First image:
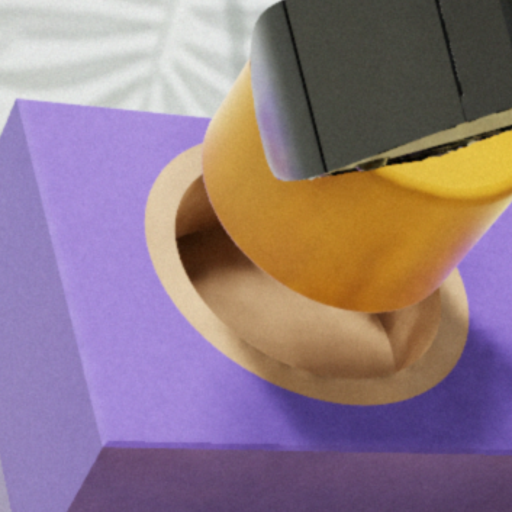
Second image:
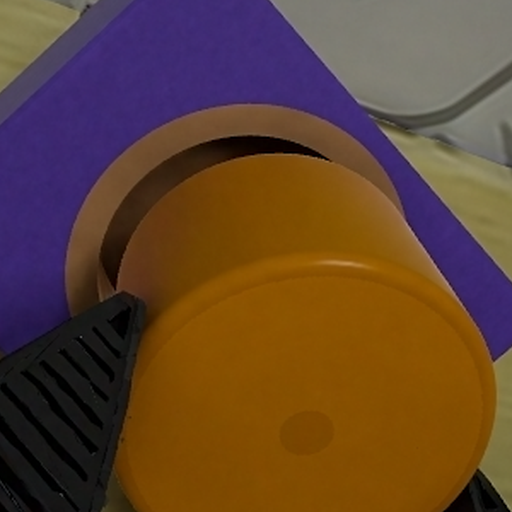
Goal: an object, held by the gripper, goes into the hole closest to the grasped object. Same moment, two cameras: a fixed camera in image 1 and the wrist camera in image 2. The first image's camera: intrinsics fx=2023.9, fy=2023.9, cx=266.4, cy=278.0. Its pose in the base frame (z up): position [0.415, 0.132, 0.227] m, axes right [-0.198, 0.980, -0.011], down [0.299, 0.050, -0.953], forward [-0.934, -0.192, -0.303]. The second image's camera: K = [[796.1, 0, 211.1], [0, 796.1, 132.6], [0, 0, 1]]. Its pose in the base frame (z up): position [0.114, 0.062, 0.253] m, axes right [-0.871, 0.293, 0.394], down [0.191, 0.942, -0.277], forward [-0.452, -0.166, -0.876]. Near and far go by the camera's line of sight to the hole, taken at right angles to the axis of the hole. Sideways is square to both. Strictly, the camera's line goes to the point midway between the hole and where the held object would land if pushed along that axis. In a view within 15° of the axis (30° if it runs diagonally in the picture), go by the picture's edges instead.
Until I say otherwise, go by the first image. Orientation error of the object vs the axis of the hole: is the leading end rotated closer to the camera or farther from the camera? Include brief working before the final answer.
Leading end at [328, 199]
10 mm back along its center line: [351, 167]
If it were straight, that would be at [349, 163]
The difference has a component of 2.2 px closer to the camera
At about 3.29 px/mm, that's 2.2 / 3.29 = 0.7 mm
Its tail end leans asin(0.7 / 10) = 4° that way, so its leading end points farther from the camera
Answer: farther
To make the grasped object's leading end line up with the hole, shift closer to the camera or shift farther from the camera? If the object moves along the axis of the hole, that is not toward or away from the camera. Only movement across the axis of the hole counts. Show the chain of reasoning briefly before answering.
The first image: leading end at [328, 199], hole at [310, 263]
The second image: leading end at [268, 289], hole at [242, 272]
Let g be the gap along the axis, d the offset away from the first image's camera, and s the offset to the right in the first image
s ≈ -3.5 mm
In the first image it looks 12.3 mm out along the axis: 0.75 g + 0.66 d = 12.3
In the second image it looks 3.2 mm across the axis (right is positive): 0.96 d - 0.28 s = 3.2
Solving: g = 14.4 mm, d = 2.3 mm
Answer: closer
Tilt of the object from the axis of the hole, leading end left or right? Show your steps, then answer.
Leading end at [328, 199]
10 mm back along its center line: [351, 167]
If it were straight, that would be at [349, 163]
The difference has a component of 3.5 px right
At about 5.31 px/mm, that's 3.5 / 5.31 = 0.7 mm
Its tail end leans asin(0.7 / 10) = 4° that way, so its leading end points left
Answer: left
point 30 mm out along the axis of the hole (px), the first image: [374, 159]
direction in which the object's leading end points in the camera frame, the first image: [-0.41, 0.56, 0.72]
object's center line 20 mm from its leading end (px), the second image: [286, 357]
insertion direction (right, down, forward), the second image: [-0.14, -0.28, 0.95]
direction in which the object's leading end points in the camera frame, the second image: [-0.08, -0.35, 0.93]
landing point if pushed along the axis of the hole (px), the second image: [252, 254]
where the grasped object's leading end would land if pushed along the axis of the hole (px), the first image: [299, 247]
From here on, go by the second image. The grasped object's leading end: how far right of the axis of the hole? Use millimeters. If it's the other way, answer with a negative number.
3.3
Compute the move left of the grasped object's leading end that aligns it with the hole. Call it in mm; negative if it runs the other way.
3.3
